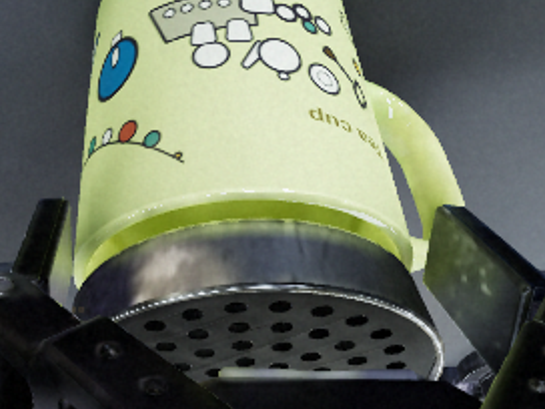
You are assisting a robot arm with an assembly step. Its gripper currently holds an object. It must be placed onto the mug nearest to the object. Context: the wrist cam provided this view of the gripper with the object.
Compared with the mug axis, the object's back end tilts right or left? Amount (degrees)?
Right, 1.0 degrees
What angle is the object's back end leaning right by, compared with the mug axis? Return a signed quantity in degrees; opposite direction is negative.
1.0
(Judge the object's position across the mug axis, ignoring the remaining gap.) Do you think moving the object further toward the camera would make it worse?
No
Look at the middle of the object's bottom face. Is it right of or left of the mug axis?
Left
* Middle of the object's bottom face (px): (241, 313)
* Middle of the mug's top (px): (241, 283)
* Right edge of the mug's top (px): (415, 272)
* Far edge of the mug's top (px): (246, 345)
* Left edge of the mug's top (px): (76, 294)
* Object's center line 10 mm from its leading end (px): (245, 351)
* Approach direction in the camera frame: [0.00, -0.77, 0.64]
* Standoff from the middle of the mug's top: 6.3 mm
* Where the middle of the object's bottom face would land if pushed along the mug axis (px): (238, 290)
